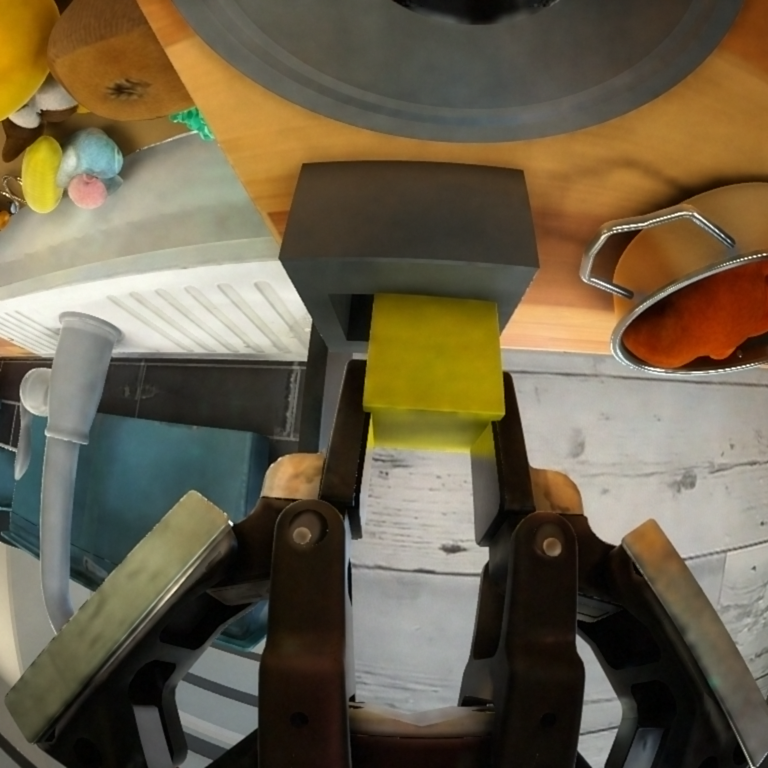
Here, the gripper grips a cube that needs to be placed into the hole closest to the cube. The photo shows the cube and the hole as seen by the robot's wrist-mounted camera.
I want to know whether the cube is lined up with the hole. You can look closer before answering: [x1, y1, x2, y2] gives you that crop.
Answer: [220, 130, 610, 520]
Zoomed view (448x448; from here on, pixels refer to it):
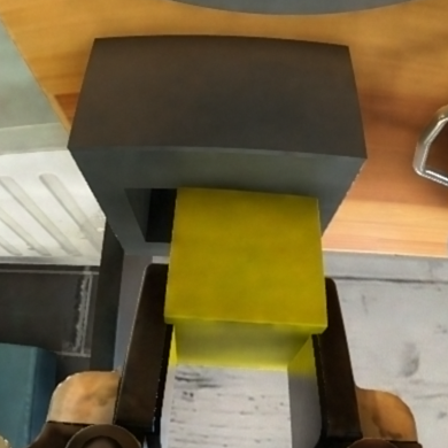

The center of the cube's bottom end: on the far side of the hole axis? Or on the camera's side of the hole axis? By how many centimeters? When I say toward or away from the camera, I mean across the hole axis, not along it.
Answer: Camera's side, 0.31 cm

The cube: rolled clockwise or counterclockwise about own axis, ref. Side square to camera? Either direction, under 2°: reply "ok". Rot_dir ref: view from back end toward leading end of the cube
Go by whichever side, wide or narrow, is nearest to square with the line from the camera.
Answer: Clockwise

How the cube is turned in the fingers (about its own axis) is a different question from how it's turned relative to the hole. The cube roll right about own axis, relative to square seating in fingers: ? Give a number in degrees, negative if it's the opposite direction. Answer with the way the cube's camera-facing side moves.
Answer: 0.1

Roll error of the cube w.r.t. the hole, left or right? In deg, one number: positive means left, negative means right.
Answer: -2.6

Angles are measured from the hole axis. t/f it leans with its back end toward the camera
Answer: true

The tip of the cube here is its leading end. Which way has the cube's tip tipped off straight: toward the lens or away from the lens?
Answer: Away from the lens, by 10.3°.
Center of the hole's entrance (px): (200, 220)
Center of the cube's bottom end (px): (241, 230)
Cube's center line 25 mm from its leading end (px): (238, 332)
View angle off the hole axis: 66.1°
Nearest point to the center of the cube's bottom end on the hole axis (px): (199, 233)
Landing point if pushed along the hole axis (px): (241, 217)
